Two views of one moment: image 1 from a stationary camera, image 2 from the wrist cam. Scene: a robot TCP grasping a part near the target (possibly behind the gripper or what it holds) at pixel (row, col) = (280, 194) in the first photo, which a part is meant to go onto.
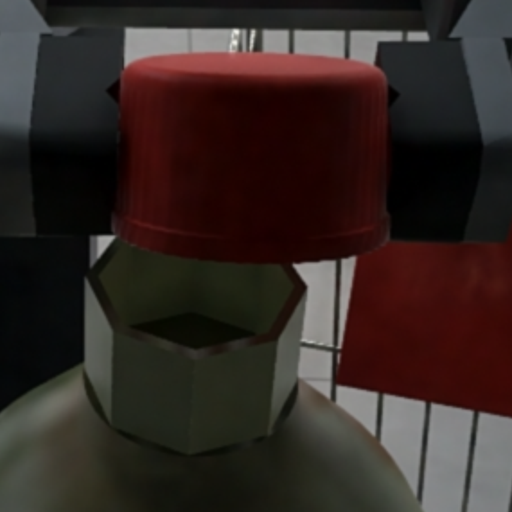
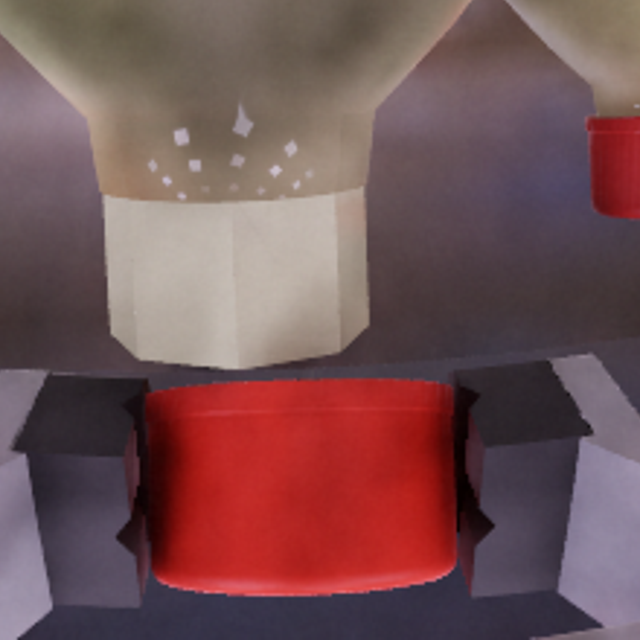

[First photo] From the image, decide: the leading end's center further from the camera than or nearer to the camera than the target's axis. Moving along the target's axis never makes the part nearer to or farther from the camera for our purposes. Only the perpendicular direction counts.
Further

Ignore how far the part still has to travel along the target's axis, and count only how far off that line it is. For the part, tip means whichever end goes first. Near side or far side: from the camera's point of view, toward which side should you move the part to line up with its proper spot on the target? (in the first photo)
Near side

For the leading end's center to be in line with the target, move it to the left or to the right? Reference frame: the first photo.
Left

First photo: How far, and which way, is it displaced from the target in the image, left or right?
6 mm right

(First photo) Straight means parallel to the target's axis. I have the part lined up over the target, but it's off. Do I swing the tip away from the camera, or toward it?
Away from the camera.
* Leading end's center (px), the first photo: (249, 231)
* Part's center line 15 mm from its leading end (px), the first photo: (252, 98)
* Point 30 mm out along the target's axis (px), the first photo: (207, 57)
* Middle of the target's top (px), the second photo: (238, 332)
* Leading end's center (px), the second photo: (299, 398)
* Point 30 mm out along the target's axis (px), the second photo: (251, 589)
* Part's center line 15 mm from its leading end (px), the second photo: (303, 544)
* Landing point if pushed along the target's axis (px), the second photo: (296, 331)
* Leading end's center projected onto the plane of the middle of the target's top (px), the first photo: (245, 280)

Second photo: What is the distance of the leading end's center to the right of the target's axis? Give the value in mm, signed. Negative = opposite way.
6

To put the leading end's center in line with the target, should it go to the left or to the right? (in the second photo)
Left
